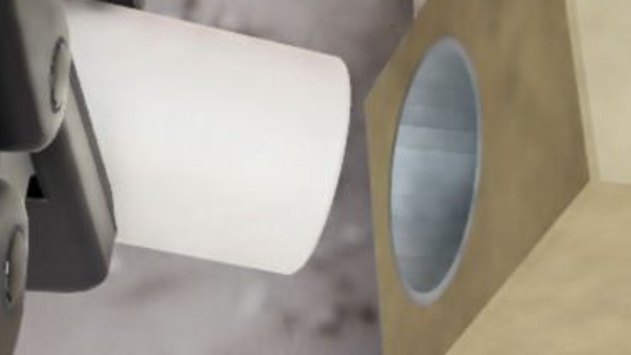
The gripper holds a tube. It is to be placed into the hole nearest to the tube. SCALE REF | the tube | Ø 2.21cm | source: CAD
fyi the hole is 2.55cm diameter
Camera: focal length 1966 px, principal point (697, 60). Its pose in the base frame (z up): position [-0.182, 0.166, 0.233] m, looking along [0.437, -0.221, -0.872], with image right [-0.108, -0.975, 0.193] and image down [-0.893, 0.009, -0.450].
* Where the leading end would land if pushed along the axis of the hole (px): (432, 176)
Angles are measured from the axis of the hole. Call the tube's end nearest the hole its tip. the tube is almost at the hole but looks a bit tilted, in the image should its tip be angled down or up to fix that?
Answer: its tip should be angled up.
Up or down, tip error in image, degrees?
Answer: Down 6.8°
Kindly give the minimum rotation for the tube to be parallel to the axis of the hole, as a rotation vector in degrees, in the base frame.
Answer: [0, -2, 7]
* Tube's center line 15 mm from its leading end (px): (167, 134)
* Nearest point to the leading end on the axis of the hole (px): (316, 158)
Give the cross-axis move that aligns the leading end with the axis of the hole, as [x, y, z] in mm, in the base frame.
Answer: [0.9, 0.0, -0.1]
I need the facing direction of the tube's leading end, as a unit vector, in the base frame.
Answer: [-0.13, -0.96, -0.26]
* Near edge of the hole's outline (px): (475, 172)
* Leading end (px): (316, 165)
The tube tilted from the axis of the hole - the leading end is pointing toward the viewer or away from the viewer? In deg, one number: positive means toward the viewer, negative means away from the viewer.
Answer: 3.7
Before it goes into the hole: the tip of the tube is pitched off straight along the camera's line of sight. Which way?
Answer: Toward the lens
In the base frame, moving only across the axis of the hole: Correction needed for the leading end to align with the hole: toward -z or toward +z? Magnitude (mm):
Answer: 0.1 mm -z
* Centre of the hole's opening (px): (432, 168)
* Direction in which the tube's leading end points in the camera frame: [0.90, 0.23, 0.38]
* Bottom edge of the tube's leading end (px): (292, 275)
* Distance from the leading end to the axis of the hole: 0.9 mm
